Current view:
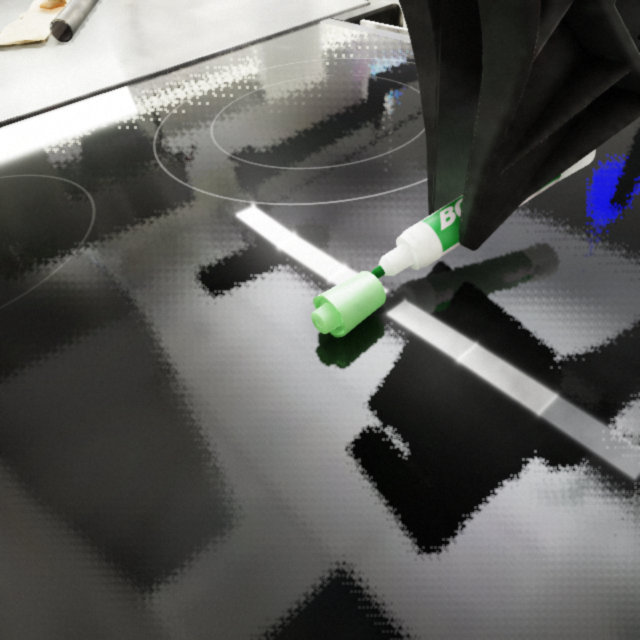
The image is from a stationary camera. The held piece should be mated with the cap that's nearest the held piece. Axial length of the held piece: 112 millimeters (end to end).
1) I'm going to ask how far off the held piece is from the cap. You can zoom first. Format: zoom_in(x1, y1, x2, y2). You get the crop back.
zoom_in(310, 170, 450, 310)
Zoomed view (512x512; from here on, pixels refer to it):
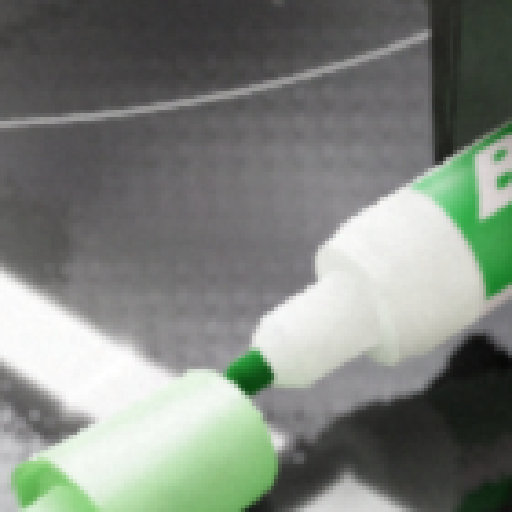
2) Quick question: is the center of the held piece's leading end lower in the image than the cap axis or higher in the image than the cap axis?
higher
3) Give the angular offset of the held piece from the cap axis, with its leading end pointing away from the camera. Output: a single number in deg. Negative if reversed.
+16
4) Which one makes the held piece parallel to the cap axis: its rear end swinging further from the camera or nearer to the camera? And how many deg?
further, 16°
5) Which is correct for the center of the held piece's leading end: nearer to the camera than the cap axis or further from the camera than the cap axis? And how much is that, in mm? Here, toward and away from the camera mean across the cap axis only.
further, 3 mm
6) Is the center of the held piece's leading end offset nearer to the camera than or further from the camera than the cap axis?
further
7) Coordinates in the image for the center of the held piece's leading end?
(219, 393)
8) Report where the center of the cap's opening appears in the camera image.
(226, 432)
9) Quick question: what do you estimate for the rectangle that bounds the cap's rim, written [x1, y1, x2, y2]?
[181, 374, 272, 488]
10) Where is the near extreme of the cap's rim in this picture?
(255, 413)
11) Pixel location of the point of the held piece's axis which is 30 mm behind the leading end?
(433, 257)
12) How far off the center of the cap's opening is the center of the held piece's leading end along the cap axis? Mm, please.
4 mm
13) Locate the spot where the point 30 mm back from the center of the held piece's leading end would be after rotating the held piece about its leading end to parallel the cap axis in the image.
(400, 275)
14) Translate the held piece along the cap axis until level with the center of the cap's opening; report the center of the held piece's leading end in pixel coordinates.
(194, 410)
